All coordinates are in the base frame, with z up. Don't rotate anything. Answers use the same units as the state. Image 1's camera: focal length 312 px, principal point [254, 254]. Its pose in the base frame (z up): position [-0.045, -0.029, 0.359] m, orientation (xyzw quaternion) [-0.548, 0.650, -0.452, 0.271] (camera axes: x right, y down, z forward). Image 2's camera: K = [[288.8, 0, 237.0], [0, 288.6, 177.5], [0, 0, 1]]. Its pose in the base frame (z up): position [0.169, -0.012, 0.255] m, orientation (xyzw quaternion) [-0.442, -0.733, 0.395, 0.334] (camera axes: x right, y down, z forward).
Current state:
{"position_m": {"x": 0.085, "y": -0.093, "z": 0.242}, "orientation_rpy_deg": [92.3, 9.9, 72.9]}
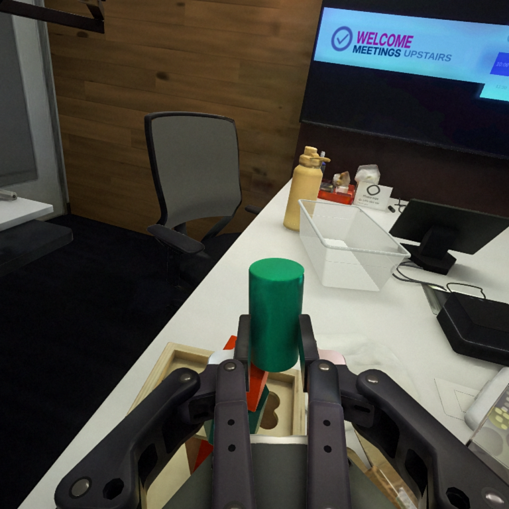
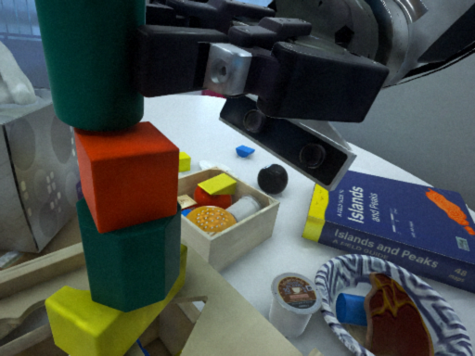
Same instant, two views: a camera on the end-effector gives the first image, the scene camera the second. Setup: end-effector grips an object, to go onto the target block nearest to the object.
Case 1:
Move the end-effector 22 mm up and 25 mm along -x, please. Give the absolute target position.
{"x": 0.060, "y": -0.093, "z": 0.264}
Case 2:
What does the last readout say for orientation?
[92.3, 9.9, 72.9]
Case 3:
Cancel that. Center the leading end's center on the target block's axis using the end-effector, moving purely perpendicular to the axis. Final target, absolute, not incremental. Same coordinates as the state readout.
{"x": 0.091, "y": -0.077, "z": 0.242}
